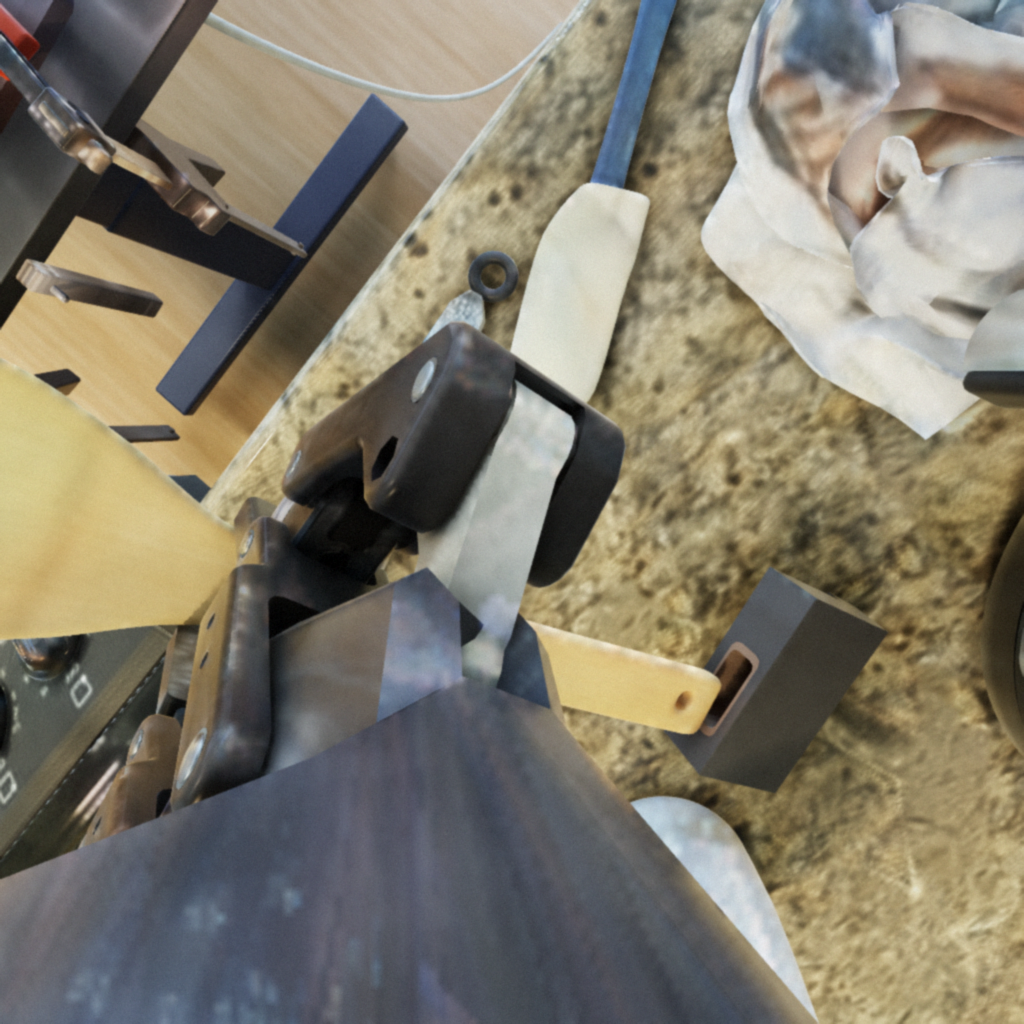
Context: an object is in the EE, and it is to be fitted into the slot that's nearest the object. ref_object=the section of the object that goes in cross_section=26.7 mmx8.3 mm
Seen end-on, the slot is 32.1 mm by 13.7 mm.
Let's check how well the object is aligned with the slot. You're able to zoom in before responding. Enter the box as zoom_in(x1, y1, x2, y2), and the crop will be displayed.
zoom_in(480, 530, 830, 880)
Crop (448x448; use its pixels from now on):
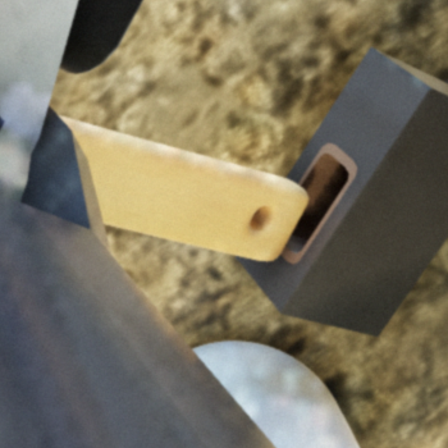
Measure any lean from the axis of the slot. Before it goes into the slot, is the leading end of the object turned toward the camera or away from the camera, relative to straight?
away
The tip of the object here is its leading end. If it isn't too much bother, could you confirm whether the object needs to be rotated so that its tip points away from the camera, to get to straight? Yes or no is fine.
No
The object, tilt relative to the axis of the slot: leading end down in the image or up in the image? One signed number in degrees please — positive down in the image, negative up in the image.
-1
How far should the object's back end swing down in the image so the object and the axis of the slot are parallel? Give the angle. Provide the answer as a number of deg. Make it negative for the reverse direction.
-1
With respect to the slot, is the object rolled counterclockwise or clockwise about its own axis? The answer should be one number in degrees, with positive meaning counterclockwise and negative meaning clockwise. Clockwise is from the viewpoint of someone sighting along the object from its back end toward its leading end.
+6
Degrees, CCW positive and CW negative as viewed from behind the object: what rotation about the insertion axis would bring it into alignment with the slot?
-6°
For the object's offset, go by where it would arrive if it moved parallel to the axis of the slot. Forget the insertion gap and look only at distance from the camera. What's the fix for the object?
Move it toward the camera.
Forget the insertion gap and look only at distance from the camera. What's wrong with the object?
Too far from the camera.
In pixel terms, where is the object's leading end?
(287, 223)
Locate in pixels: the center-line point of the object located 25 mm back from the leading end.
(238, 210)
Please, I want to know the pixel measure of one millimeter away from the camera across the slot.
2.5
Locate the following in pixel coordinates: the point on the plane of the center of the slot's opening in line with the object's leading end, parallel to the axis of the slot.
(291, 224)
